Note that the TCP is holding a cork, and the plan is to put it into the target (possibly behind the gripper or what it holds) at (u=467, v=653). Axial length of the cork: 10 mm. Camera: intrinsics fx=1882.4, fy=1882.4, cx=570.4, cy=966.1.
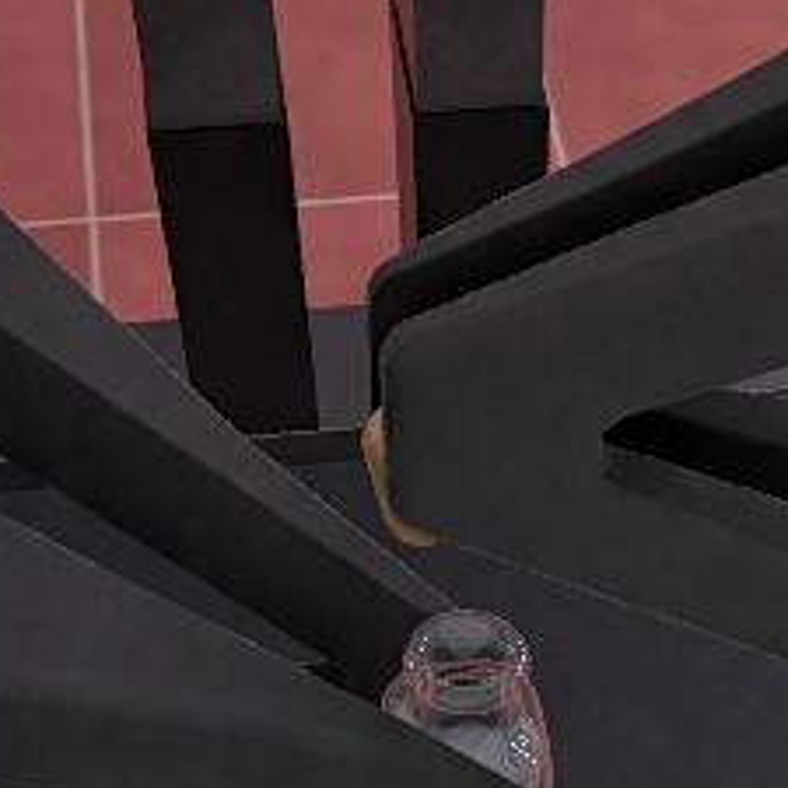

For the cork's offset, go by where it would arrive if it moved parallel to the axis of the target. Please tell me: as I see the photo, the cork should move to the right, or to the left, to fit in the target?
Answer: To the right
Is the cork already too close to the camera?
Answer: No
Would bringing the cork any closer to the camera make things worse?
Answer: No
